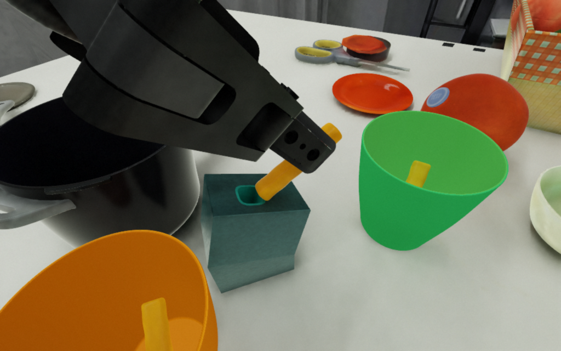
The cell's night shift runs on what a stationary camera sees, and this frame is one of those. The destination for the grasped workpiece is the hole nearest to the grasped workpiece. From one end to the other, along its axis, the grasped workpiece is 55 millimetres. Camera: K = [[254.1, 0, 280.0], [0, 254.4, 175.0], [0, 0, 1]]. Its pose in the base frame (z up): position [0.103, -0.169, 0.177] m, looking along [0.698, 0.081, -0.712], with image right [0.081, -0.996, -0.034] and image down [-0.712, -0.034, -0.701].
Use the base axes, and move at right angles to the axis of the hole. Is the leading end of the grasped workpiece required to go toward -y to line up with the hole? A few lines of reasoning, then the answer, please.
Move to the right ≈ -5.4 mm, along [-0.01, -0.97, -0.24]
Move away from the viewer ≈ 0.5 mm, along [0.97, 0.05, -0.25]
y: -5.4 × -0.97 + 0.5 × 0.05 = 5.3 mm
Final answer: no

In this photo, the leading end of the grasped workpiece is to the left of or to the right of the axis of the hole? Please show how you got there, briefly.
Leading end at [260, 193], hole at [250, 194]
Gap along the axis ≈ 2.5 mm
Pushed straight in, it lands at [259, 197]
Its miss has a component of 9.5 px to the right
Scale that way ≈ 1.75 px/mm
Offset = 9.5 / 1.75 = 5.4 mm
Final answer: right

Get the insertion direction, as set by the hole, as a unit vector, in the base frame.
[-0.25, 0.23, -0.94]

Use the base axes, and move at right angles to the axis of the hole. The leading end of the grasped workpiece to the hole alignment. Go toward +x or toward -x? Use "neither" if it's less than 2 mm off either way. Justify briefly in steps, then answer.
Move to the right ≈ -5.4 mm, along [-0.01, -0.97, -0.24]
Move away from the viewer ≈ 0.5 mm, along [0.97, 0.05, -0.25]
x: -5.4 × -0.01 + 0.5 × 0.97 = 0.5 mm
Final answer: neither

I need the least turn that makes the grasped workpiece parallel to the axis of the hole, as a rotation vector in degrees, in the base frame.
[-36, -16, 6]

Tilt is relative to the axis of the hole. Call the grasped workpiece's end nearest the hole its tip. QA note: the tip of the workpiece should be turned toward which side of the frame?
Right

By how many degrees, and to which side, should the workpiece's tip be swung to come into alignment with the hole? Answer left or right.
36 degrees, right

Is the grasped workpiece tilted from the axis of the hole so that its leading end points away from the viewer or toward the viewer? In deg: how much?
toward, 17°

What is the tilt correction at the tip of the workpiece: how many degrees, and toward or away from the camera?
17° away from the camera

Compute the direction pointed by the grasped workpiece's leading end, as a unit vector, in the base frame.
[-0.42, 0.74, -0.52]
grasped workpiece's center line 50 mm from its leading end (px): [329, 135]
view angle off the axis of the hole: 53°
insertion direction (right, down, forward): [-0.22, 0.83, 0.51]
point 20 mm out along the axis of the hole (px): [256, 164]
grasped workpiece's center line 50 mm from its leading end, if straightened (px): [279, 108]
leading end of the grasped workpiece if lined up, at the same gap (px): [250, 191]
